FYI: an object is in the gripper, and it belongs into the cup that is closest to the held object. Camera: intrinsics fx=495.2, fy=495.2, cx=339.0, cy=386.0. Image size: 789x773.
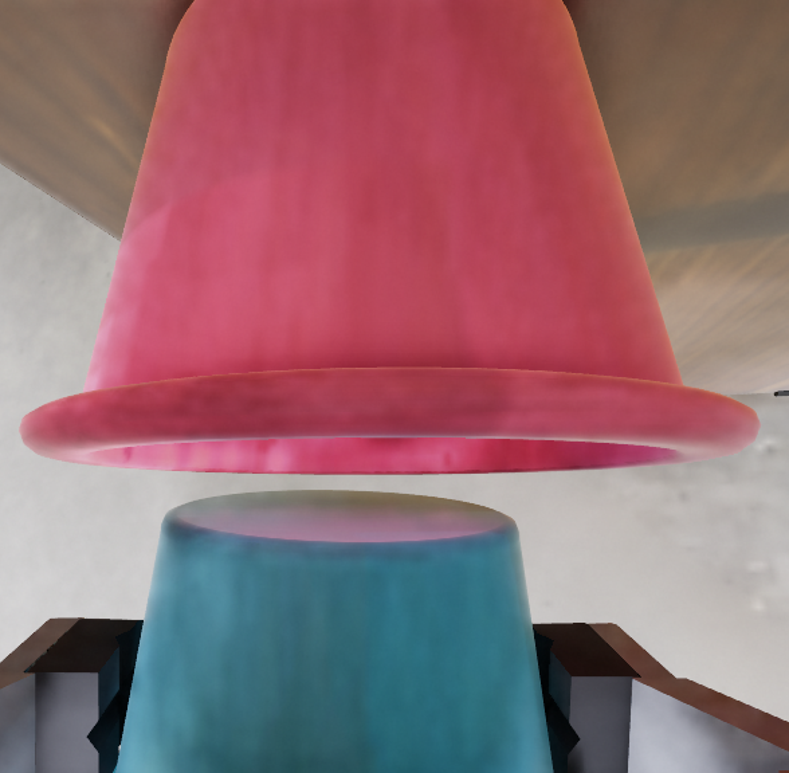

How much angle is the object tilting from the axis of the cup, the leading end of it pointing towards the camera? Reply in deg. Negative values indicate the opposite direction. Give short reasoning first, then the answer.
If it were straight, the object would be seen about 92° from end-on
It's seen about 98° from end-on
Its tail end leans 98 - 92 = 6° farther from the camera, so its leading end points closer to the camera
Answer: 6
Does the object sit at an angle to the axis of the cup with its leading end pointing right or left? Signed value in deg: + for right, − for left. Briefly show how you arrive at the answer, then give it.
Leading end at (340, 507)
30 mm back along its center line: (336, 695)
If it were straight, that would be at (340, 705)
The difference has a component of 4.5 px left
At about 6.27 px/mm, that's 4.5 / 6.27 = 0.7 mm
Its tail end leans asin(0.7 / 30) = 1° that way, so its leading end points right
Answer: 1
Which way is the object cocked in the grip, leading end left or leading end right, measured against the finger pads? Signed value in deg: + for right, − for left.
0
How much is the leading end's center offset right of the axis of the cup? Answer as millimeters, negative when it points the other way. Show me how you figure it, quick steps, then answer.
Leading end at (340, 507), cup at (372, 465)
Gap along the axis ≈ 5.8 mm
Pushed straight in, it lands at (340, 473)
Its miss has a component of 30.7 px left
Scale that way ≈ 6.92 px/mm
Offset = 30.7 / 6.92 = 4.4 mm
Answer: -4.4
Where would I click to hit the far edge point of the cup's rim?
(365, 473)
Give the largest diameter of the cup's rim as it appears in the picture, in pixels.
587 px
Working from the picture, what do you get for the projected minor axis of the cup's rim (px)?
34 px
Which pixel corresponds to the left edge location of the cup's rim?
(119, 465)
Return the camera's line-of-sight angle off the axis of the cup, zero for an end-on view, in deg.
87°
